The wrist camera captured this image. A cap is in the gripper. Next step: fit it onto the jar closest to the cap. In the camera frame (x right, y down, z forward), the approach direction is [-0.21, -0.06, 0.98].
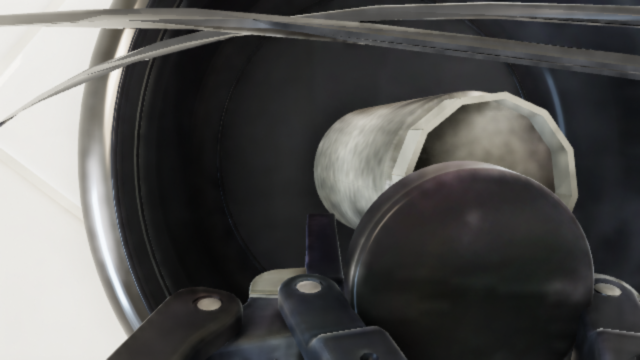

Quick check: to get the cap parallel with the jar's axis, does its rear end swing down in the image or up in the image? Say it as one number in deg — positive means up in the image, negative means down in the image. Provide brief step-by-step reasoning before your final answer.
Leading end at [457, 274]
10 mm back along its center line: [474, 291]
If it were straight, that would be at [480, 285]
The difference has a component of 7.2 px down in the image
At about 5.59 px/mm, that's 7.2 / 5.59 = 1.3 mm
Its rear end leans asin(1.3 / 10) = 7° that way, so its leading end points up in the image
Answer: 7
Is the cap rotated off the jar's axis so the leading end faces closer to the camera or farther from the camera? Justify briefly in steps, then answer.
Leading end at [457, 274]
10 mm back along its center line: [474, 291]
If it were straight, that would be at [480, 285]
The difference has a component of 4.5 px closer to the camera
At about 5.12 px/mm, that's 4.5 / 5.12 = 0.9 mm
Its rear end leans asin(0.9 / 10) = 5° that way, so its leading end points farther from the camera
Answer: farther
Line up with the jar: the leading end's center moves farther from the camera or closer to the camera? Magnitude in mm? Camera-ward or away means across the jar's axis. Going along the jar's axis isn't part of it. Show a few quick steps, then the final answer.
Leading end at [457, 274], jar at [493, 186]
Gap along the axis ≈ 6.3 mm
Pushed straight on, it lands at [444, 268]
Its miss has a component of 22.9 px closer to the camera
Scale that way ≈ 4.53 px/mm
Offset = 22.9 / 4.53 = 5.1 mm
Answer: farther, 5.1 mm
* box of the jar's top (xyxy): [404, 92, 577, 279]
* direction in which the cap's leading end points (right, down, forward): [-0.09, -0.16, 0.98]
